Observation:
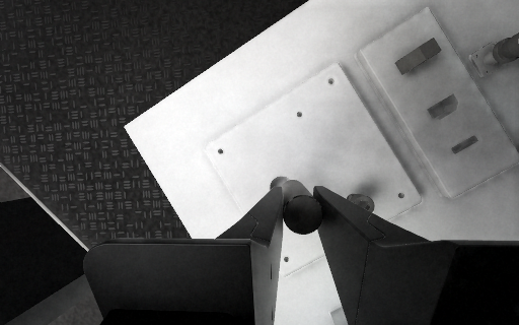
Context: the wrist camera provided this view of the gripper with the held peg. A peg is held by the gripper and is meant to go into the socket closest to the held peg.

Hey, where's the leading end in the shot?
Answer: [292, 192]
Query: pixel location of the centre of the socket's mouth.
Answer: [282, 188]
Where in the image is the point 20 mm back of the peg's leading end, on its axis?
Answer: [295, 199]
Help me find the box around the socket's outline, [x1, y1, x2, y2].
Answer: [269, 176, 294, 200]
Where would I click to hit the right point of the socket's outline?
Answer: [294, 188]
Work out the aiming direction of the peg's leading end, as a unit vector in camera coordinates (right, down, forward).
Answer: [0.07, -0.05, 1.00]
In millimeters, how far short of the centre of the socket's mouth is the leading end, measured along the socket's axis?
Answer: Hard to tell from nearly end-on: roughly 10 to 26 mm. A side view would help.
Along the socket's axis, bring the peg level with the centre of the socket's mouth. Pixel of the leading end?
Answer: [290, 187]
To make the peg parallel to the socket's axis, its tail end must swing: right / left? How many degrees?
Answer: 1° left
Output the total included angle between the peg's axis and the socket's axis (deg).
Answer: 1
